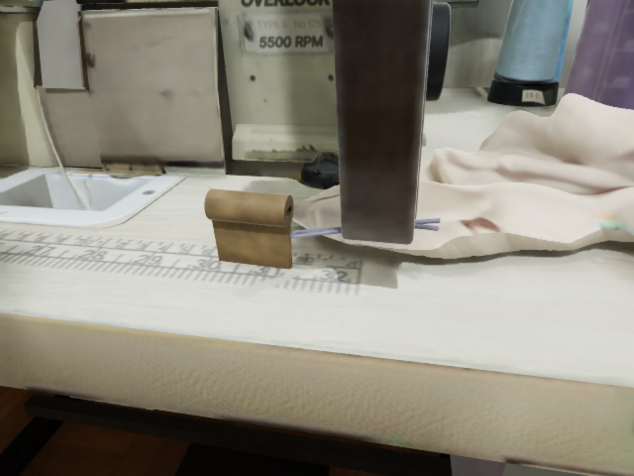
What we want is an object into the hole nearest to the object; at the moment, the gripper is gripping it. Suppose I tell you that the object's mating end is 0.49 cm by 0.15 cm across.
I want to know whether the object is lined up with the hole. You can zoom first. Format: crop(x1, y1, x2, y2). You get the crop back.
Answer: crop(270, 190, 370, 290)
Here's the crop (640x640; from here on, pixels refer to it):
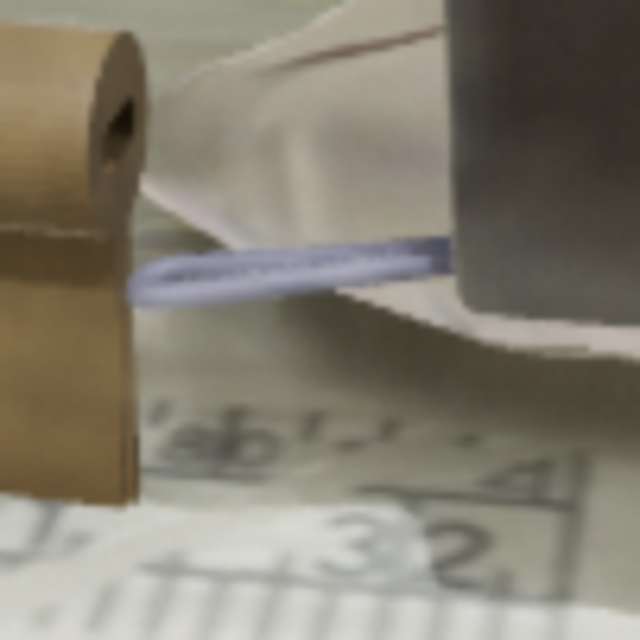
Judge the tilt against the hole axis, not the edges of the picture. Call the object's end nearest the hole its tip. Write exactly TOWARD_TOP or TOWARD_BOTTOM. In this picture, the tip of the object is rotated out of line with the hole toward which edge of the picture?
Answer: TOWARD_BOTTOM
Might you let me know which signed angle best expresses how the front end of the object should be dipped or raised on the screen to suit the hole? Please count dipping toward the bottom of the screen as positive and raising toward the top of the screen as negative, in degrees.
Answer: -10°
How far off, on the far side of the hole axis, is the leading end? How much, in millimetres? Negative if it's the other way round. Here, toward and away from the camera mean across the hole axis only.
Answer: -2.7
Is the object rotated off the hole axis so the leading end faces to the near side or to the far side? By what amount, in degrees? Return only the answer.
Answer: 5° to the far side
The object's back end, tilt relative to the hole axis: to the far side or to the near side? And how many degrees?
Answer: 5° to the near side
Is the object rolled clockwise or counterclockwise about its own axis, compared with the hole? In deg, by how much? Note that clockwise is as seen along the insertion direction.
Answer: Hard to tell from this view: probably between 23° clockwise and 10° counterclockwise. A closer look or another angle would help.
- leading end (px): (127, 286)
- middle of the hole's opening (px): (119, 134)
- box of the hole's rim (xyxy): [102, 97, 135, 172]
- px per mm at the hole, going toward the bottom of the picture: 18.0
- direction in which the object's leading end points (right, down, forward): [-0.95, 0.08, 0.30]
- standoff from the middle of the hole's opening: 2.1 mm
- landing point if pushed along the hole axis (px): (91, 282)
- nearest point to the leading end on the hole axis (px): (154, 137)
